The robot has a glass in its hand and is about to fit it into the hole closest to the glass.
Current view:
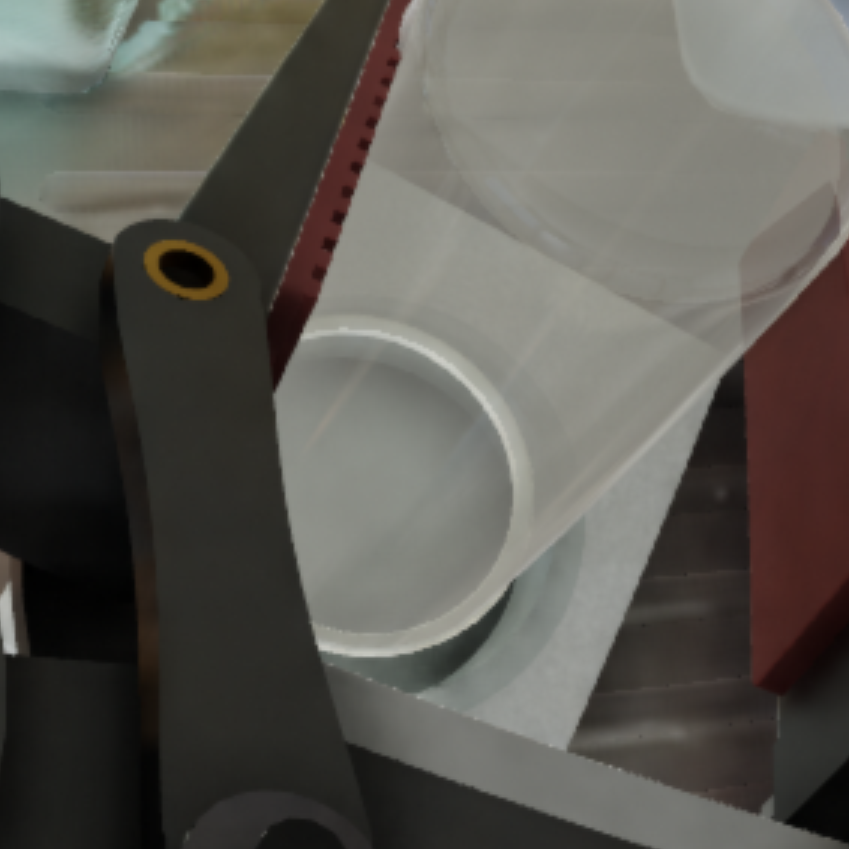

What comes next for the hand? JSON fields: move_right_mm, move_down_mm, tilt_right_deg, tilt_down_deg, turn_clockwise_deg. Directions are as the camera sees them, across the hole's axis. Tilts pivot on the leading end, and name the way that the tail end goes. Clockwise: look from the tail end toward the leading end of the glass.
{"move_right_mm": 3.5, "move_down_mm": 3.0, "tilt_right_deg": -1, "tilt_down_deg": 6, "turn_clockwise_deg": 0}
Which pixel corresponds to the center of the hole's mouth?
(373, 506)
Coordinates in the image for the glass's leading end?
(359, 483)
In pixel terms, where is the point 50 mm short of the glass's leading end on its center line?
(444, 369)
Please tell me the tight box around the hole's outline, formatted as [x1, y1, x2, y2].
[181, 324, 555, 698]
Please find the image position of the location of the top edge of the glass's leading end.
(353, 320)
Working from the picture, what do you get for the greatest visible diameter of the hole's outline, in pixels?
382 px
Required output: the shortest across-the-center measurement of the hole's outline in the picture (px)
364 px
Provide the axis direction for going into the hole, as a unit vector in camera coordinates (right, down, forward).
[-0.19, 0.40, 0.89]
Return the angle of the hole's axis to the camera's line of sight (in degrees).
17°
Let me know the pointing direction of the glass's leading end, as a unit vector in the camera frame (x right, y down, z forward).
[-0.21, 0.50, 0.84]
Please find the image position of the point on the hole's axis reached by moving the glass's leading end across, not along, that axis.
(380, 501)
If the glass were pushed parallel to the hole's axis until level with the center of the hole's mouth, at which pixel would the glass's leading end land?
(353, 489)
